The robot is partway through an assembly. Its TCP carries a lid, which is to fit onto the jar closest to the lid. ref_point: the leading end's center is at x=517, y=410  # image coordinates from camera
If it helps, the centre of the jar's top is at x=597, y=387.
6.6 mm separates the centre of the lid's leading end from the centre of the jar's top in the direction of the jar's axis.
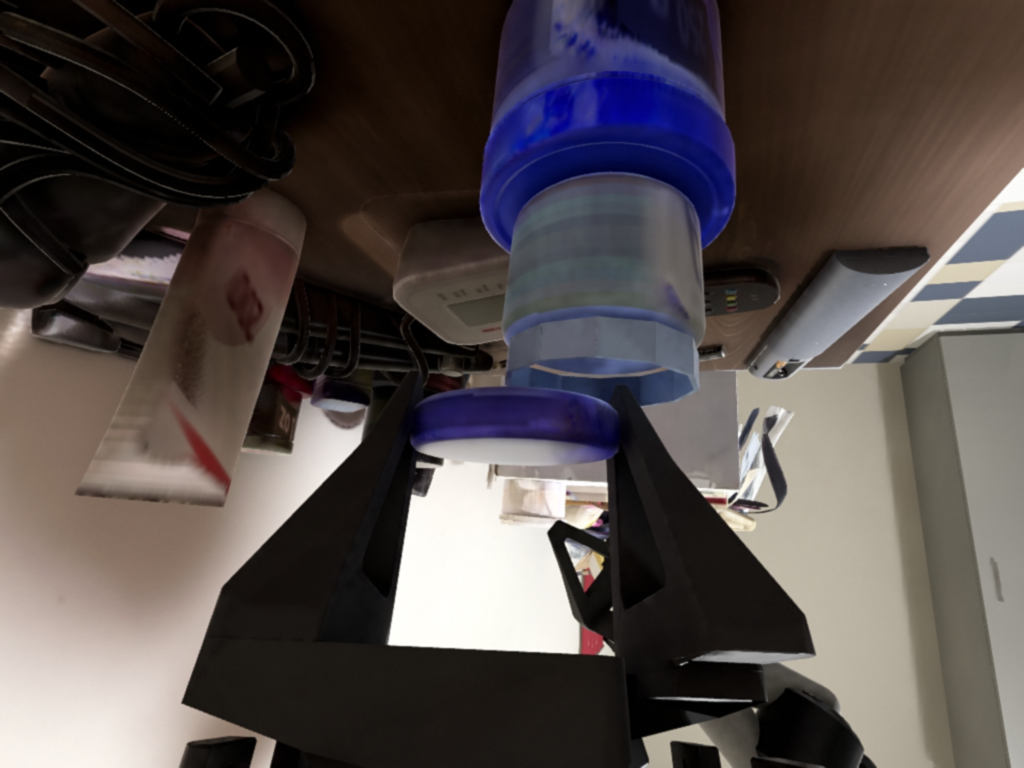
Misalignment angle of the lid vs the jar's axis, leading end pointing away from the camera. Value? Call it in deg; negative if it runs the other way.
1
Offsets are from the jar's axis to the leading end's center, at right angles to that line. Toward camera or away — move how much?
7 mm toward the camera.
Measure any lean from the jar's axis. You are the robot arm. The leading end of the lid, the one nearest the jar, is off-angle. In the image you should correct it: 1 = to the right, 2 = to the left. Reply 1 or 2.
1
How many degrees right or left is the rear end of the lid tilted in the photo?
2° right.
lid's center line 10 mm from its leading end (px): x=516, y=443
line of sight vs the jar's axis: 75°
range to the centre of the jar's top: 13.6 cm
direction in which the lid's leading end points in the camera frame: [0.05, -0.96, 0.28]
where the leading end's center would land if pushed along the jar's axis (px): x=519, y=388
